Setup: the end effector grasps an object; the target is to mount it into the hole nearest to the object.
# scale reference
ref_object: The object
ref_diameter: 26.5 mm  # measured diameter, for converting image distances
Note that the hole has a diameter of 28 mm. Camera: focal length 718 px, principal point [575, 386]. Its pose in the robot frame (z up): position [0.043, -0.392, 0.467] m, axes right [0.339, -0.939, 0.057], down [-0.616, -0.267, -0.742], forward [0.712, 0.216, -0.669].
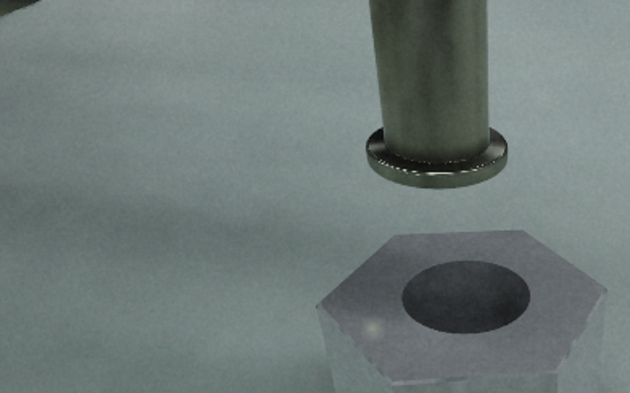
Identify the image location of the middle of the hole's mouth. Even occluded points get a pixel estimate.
[466, 294]
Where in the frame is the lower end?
[438, 158]
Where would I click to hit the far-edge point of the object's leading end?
[437, 131]
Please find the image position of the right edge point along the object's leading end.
[507, 158]
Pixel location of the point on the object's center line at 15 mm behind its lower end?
[433, 78]
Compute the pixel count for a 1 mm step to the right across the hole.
4.6
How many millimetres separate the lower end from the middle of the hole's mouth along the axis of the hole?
30.6 mm
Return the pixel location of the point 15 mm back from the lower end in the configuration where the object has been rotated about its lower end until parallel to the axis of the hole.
[432, 78]
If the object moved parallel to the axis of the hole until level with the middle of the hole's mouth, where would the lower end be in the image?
[448, 291]
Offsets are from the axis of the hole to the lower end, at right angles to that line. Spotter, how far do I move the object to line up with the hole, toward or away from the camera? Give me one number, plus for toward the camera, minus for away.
+1.8 mm
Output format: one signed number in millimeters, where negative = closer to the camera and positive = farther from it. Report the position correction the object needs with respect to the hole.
-1.8
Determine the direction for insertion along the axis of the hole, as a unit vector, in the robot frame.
[0.00, 0.00, -1.00]
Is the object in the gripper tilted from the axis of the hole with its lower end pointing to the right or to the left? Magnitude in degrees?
1° left
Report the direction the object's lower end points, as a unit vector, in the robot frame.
[-0.01, 0.01, -1.00]
